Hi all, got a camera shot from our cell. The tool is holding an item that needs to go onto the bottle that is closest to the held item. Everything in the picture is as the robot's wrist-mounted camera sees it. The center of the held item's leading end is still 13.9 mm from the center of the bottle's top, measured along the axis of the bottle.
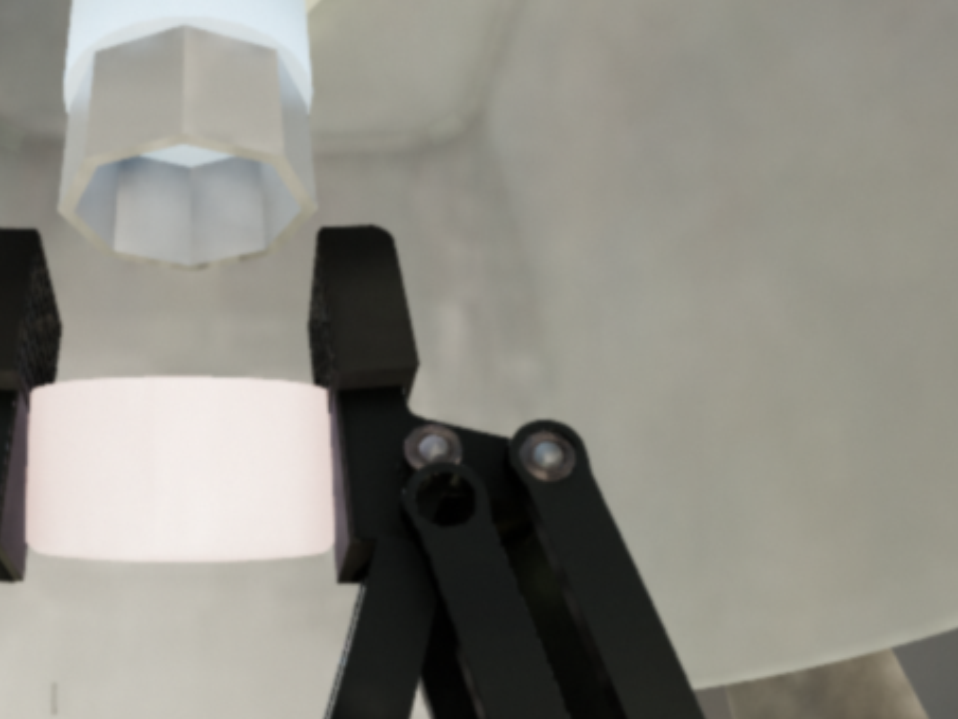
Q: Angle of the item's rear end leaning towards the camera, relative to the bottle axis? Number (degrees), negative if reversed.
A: -11.9

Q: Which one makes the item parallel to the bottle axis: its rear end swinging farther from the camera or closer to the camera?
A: Closer

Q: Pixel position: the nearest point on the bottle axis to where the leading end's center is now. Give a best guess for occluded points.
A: [186, 345]

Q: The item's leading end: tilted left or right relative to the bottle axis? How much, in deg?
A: 0.6° left

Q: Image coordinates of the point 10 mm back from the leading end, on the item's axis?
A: [180, 496]

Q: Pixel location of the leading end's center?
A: [179, 399]

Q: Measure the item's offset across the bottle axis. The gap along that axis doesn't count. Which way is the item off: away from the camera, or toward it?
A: away

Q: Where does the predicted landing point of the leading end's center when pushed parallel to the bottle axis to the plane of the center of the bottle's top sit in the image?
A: [180, 280]

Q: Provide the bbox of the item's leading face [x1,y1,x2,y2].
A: [29, 376, 329, 416]

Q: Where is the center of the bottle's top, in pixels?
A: [187, 211]
